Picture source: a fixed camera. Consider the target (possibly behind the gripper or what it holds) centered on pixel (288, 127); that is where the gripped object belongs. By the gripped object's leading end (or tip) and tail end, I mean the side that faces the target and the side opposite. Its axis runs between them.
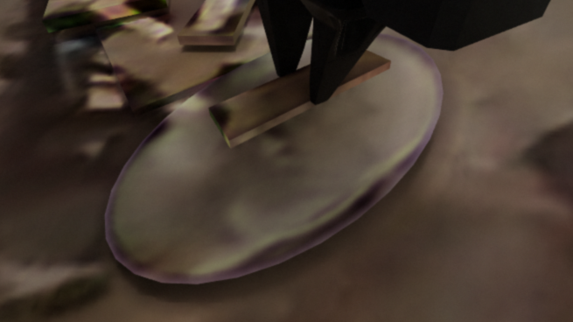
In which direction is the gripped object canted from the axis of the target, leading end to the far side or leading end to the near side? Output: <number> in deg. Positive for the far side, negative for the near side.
-2
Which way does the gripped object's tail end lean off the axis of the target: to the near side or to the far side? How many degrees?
2° to the far side
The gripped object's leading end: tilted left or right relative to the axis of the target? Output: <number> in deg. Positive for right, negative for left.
-3
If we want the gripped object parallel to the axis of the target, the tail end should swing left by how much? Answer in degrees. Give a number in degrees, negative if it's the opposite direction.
3
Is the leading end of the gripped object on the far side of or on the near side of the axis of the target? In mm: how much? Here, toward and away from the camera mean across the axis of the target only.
7.2 mm to the far side
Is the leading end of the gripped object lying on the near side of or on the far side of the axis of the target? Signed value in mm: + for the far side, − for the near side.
7.2
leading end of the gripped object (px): [301, 92]
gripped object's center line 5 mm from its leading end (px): [301, 85]
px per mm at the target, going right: 1.6
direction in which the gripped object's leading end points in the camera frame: [0.04, 0.67, 0.74]
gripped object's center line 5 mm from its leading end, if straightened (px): [300, 85]
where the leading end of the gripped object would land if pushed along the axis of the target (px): [302, 118]
